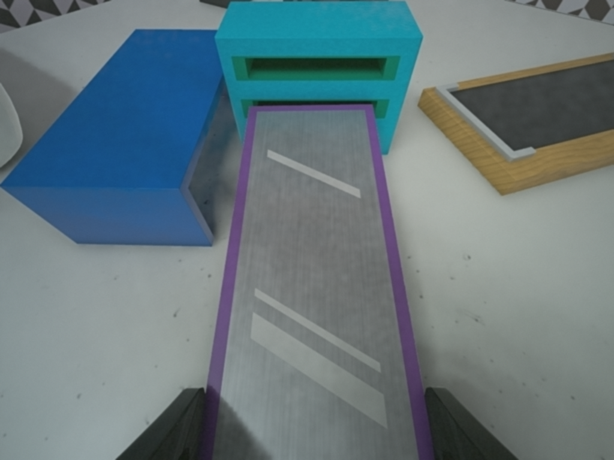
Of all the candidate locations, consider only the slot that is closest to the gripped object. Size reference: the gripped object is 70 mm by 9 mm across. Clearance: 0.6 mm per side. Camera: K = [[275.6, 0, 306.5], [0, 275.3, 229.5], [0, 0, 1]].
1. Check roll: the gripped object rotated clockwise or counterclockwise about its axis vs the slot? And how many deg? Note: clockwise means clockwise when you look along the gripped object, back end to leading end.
0°
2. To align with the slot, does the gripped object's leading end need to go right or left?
Right
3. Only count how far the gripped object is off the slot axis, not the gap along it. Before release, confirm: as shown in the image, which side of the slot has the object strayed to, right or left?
Left
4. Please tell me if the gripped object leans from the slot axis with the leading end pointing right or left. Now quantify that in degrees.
1° left
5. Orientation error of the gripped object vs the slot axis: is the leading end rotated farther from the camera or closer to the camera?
Closer
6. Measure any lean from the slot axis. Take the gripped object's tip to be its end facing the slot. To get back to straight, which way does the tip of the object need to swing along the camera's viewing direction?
Away from the camera
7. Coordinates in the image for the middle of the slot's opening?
x=314, y=109
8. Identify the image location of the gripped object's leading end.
x=310, y=111
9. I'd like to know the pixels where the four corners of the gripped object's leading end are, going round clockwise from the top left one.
x=249, y=105, x=372, y=103, x=369, y=117, x=252, y=119
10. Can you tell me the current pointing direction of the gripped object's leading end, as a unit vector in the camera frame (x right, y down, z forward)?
[0.00, -0.88, 0.48]
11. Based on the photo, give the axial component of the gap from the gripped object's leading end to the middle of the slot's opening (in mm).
2.3
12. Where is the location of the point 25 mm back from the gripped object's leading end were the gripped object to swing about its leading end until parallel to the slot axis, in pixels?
x=310, y=139
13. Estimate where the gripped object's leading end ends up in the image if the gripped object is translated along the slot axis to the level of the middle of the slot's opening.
x=310, y=109
